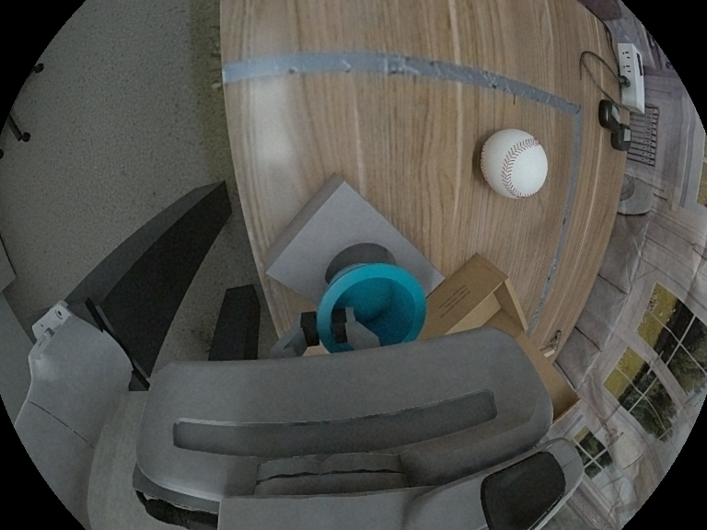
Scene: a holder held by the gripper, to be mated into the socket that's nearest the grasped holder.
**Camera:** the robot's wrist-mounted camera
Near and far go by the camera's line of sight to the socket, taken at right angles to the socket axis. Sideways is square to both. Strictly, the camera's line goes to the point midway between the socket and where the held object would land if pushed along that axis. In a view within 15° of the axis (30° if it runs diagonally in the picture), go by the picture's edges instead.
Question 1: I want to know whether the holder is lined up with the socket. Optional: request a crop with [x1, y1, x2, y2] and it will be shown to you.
[270, 180, 430, 340]
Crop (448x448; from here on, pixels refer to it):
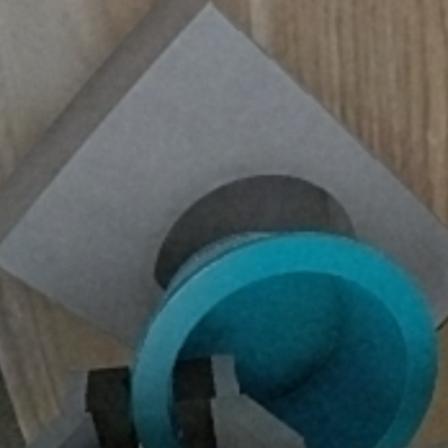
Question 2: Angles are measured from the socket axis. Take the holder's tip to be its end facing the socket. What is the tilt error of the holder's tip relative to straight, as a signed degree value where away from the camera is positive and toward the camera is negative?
+13°
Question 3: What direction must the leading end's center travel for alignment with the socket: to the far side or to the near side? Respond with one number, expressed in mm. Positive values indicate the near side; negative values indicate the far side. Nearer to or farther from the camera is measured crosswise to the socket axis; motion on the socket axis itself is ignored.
1.4
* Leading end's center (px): (252, 323)
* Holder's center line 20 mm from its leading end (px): (269, 351)
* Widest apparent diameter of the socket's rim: 211 px
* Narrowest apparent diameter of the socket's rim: 172 px
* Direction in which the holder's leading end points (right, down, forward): [-0.20, -0.26, 0.94]
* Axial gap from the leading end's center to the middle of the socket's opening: 19.5 mm
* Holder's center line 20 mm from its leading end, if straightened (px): (272, 366)
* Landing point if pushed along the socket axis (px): (236, 287)
